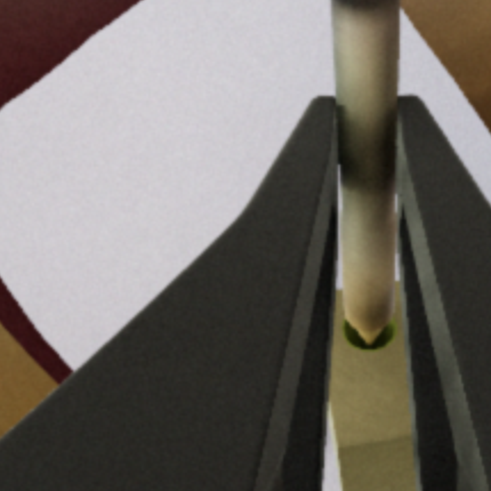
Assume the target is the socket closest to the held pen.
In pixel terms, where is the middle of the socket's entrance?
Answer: (369, 328)

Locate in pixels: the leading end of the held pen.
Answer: (369, 342)

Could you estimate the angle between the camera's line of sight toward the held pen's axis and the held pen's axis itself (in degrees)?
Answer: 28 degrees

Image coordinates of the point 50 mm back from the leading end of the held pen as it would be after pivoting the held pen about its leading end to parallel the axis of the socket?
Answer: (367, 190)

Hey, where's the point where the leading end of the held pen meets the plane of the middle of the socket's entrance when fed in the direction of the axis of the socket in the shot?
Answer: (369, 343)

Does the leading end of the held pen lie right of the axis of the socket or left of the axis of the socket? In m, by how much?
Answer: Left, 0.0001 m

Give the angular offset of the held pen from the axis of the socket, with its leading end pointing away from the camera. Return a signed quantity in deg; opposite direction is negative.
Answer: 1

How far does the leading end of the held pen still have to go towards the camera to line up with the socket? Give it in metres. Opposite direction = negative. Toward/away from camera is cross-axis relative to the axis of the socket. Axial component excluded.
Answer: -0.0039

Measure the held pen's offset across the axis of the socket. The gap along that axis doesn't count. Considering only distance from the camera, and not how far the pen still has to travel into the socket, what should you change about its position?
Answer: Move it farther from the camera

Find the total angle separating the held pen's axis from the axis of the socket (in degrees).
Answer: 1 degree
